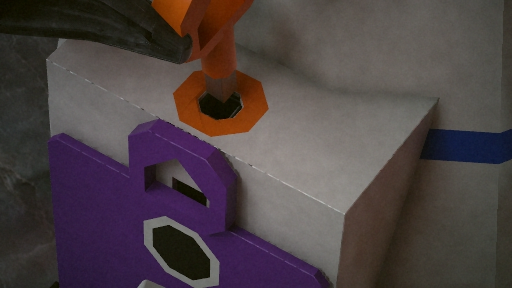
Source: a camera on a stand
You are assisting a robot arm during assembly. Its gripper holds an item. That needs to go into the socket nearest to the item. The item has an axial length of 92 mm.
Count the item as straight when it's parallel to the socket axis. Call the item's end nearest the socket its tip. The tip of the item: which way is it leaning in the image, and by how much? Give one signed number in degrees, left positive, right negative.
-4°
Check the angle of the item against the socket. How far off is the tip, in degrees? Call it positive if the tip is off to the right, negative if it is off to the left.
+4°
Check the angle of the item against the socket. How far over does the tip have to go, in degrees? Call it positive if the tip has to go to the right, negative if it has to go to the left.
-4°
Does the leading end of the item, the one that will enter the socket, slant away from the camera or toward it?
away
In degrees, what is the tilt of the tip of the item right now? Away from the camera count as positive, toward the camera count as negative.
+15°
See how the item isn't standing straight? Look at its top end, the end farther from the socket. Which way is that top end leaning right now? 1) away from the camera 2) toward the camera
2
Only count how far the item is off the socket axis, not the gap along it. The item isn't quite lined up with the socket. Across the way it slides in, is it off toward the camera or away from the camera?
away
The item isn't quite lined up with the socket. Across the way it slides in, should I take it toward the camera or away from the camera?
toward
